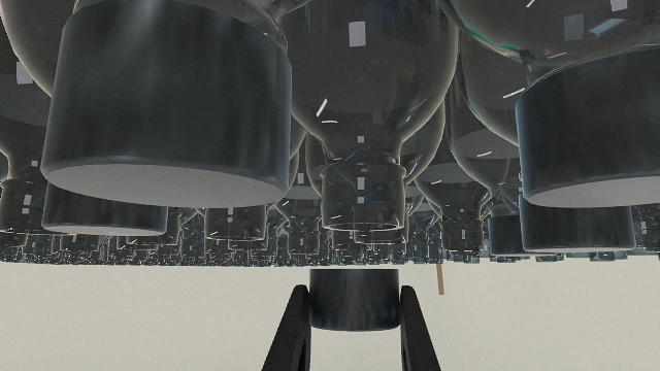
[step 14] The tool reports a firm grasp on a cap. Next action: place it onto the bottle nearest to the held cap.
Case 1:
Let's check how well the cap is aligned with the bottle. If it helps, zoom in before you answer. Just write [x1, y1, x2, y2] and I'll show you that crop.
[290, 150, 470, 330]
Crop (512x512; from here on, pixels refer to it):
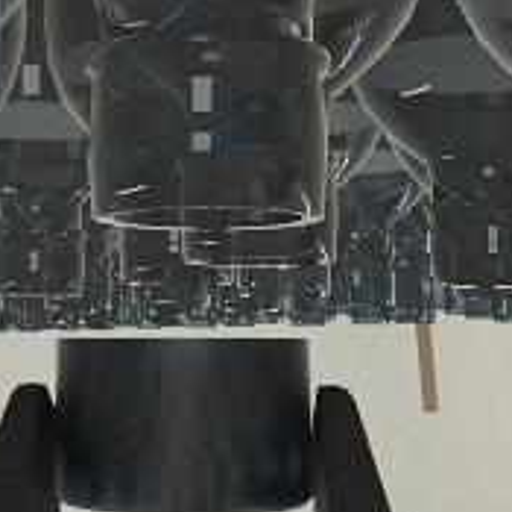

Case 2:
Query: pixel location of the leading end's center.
(181, 338)

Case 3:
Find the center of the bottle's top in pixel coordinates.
(207, 219)

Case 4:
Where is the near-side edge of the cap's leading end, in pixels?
(180, 337)

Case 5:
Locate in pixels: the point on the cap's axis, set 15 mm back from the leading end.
(183, 479)

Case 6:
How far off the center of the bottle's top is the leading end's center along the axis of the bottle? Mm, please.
12 mm

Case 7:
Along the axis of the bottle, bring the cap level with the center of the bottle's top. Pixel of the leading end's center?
(181, 227)

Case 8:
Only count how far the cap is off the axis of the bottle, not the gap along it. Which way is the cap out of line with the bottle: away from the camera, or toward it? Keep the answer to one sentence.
It is out of line away from the camera.

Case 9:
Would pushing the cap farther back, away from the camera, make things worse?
Yes

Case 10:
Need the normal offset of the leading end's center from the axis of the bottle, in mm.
10 mm

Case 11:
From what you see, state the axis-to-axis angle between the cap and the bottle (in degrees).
0 degrees
